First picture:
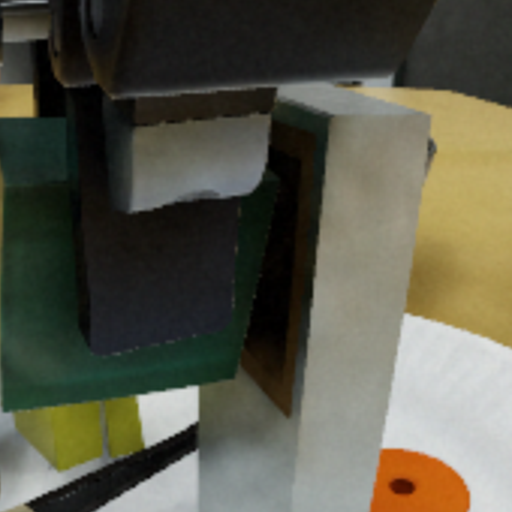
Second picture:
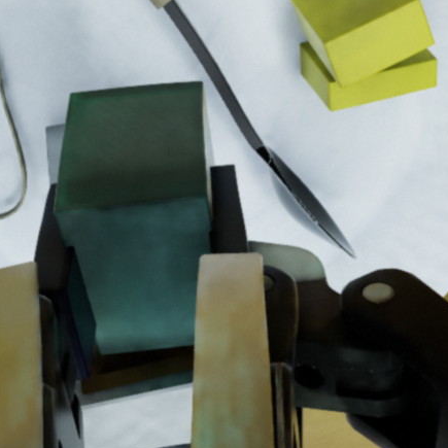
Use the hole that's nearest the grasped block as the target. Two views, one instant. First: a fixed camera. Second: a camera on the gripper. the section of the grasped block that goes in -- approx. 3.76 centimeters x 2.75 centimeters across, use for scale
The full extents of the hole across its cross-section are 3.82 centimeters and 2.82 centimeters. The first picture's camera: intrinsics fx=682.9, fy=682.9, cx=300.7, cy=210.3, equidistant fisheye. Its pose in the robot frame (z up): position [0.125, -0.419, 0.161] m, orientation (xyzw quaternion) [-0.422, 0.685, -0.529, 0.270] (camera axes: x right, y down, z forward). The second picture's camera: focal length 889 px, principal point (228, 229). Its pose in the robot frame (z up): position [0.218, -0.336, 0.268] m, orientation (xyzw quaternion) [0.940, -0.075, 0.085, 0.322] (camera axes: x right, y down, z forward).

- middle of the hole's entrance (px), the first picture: (251, 250)
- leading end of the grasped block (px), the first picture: (226, 245)
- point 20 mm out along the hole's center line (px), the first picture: (137, 264)
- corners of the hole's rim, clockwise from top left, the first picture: (223, 123), (302, 161), (283, 388), (214, 315)
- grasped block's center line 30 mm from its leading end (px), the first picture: (52, 255)
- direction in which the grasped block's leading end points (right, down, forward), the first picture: [0.84, -0.03, 0.54]
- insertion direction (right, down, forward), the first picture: [0.86, -0.08, 0.50]
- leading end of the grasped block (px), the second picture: (164, 286)
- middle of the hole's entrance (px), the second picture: (151, 300)
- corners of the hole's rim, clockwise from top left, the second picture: (82, 258), (198, 236), (230, 347), (95, 375)
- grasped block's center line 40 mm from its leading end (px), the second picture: (133, 140)
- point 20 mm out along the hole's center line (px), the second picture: (137, 229)
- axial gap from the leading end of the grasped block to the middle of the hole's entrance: 3.1 mm
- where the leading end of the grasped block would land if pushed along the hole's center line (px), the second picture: (166, 297)
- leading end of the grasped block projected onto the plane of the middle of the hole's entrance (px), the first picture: (242, 243)
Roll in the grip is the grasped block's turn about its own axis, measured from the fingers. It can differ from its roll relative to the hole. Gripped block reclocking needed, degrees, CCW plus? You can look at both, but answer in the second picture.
+2°
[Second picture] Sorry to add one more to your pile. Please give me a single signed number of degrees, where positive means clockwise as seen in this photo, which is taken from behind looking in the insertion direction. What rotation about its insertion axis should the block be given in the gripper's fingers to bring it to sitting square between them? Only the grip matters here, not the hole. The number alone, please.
-2
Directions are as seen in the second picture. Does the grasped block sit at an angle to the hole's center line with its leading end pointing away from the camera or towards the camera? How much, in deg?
away, 4°
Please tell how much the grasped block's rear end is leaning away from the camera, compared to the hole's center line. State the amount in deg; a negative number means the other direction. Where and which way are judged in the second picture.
-4
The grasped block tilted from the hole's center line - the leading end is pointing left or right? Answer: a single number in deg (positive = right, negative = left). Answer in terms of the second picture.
2
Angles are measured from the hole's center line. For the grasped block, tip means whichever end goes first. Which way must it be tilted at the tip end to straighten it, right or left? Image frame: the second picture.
left
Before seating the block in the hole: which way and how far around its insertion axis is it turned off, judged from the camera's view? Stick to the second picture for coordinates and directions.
clockwise 10°
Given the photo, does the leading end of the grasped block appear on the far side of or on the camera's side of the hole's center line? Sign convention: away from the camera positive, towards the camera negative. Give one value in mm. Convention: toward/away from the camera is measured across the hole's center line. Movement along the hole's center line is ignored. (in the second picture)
0.0
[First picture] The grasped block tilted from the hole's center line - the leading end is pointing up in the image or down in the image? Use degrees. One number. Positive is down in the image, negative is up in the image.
3
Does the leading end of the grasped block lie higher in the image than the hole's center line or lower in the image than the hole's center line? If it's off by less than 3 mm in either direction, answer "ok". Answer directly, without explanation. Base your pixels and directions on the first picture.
ok
